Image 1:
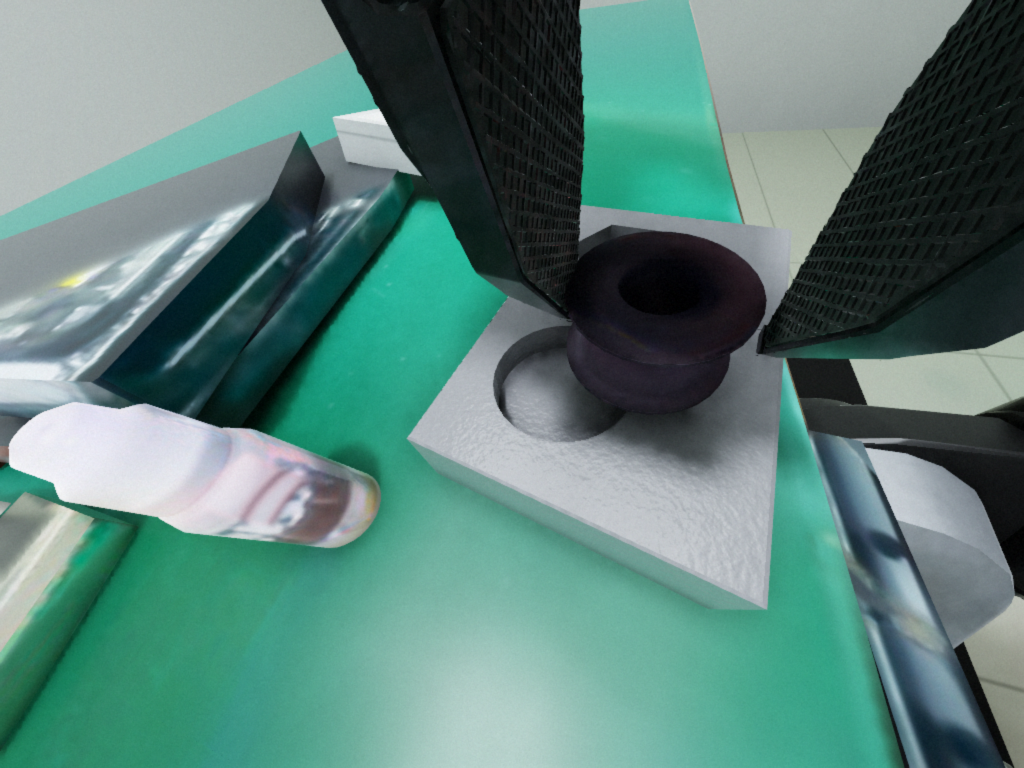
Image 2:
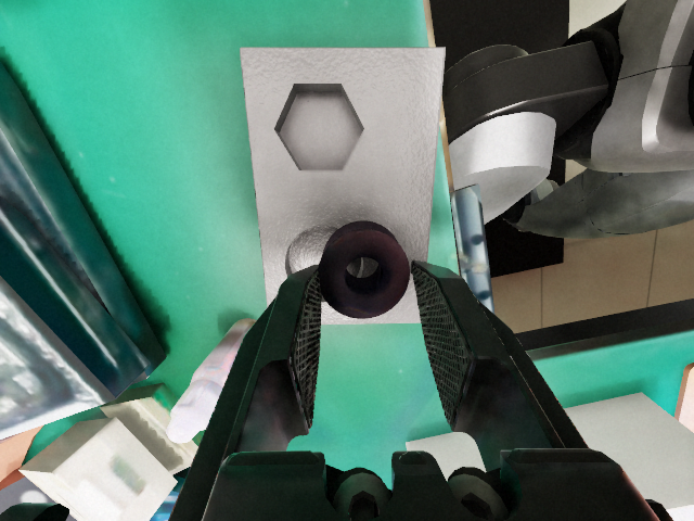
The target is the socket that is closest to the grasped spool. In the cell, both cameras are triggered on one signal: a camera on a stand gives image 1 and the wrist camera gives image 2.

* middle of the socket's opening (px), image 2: [324, 265]
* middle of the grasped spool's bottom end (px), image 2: [361, 261]
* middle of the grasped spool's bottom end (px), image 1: [642, 346]
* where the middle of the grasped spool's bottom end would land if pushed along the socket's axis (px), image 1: [632, 379]
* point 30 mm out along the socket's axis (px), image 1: [563, 280]

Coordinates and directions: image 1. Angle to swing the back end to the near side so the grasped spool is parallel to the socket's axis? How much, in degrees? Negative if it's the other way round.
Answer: -1
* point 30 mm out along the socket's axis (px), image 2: [319, 292]
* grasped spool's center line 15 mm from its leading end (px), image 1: [660, 292]

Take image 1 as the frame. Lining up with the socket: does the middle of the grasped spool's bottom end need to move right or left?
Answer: left

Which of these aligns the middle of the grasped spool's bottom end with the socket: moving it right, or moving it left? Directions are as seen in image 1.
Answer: left
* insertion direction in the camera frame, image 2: [-0.02, -0.30, 0.95]
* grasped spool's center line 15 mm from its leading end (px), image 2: [365, 275]
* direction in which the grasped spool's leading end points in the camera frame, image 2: [-0.02, -0.32, 0.95]

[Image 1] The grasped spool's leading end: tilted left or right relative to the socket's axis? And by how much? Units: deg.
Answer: 0°
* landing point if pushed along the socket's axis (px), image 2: [359, 253]
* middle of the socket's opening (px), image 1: [562, 376]
